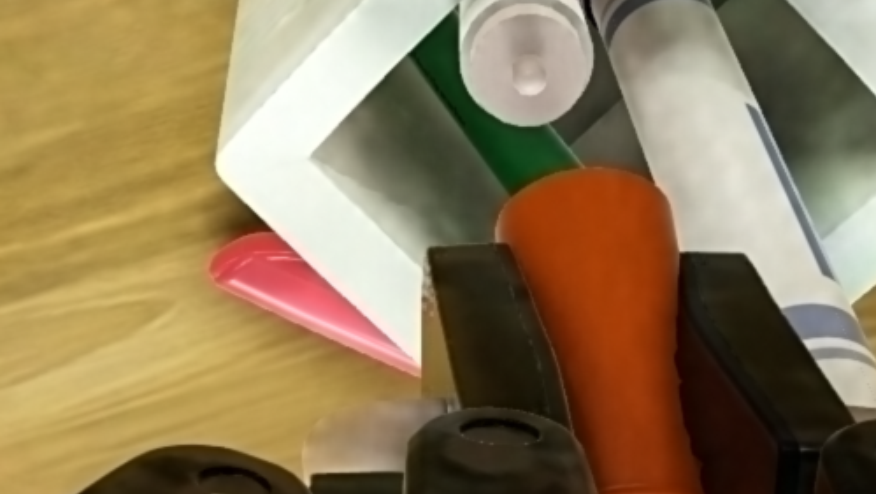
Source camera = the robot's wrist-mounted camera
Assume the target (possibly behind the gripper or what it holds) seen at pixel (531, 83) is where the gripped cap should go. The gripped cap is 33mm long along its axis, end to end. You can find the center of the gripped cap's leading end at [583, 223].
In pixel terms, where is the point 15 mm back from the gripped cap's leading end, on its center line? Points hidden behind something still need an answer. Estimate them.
[602, 358]

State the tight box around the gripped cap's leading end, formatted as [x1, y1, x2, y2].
[495, 165, 671, 277]

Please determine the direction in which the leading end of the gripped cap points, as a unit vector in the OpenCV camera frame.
[0.01, -0.78, 0.62]

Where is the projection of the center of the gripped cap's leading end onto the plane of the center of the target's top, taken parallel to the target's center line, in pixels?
[555, 124]

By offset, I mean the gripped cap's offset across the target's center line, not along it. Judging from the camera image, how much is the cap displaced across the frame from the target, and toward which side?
1 mm toward the right

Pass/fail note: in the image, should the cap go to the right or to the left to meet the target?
To the left

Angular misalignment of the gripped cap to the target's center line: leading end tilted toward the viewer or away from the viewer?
Toward

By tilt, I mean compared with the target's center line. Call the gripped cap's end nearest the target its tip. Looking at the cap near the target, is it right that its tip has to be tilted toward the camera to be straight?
No

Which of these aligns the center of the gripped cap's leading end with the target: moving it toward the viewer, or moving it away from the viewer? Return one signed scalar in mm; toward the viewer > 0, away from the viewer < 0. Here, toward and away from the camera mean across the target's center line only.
5
